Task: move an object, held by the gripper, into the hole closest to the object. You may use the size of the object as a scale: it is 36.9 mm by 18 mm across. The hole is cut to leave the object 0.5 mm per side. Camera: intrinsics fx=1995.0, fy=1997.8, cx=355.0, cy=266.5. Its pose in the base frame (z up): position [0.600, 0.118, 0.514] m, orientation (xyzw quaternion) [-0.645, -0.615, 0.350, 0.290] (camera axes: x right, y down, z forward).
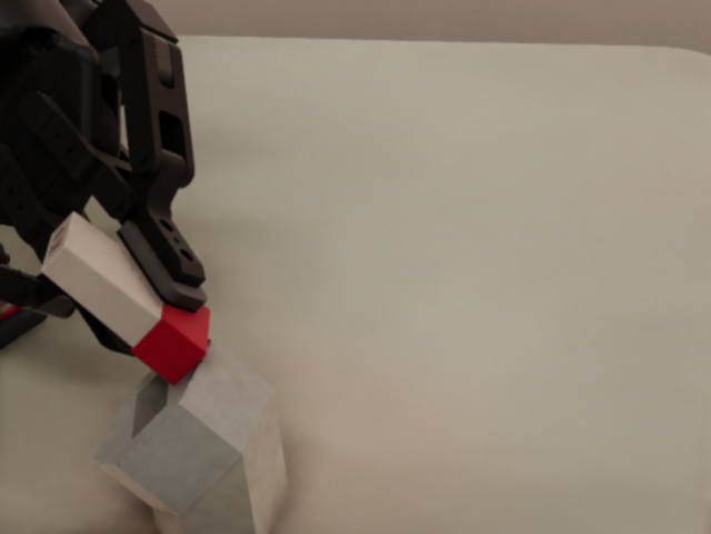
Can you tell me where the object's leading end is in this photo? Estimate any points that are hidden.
[193, 348]

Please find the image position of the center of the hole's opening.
[151, 399]

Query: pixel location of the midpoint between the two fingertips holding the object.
[156, 312]

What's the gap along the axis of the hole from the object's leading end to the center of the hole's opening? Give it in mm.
1.4 mm

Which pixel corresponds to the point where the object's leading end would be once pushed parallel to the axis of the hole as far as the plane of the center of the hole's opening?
[196, 350]

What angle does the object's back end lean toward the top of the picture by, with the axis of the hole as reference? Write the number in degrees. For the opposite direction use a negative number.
-1

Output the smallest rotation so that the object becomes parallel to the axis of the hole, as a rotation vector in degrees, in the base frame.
[-1, 0, 0]

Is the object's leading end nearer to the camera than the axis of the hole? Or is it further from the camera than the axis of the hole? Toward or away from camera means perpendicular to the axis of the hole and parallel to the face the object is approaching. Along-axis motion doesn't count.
nearer

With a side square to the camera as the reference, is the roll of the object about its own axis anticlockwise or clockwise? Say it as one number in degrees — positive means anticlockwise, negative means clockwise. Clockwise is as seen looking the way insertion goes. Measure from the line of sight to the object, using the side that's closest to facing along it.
-22

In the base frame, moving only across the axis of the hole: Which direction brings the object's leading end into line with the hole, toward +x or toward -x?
+x

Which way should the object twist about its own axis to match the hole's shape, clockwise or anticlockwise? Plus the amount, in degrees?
2° anticlockwise

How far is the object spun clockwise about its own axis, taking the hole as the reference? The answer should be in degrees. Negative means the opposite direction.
+2

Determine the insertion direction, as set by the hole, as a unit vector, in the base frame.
[0.13, 0.66, -0.74]
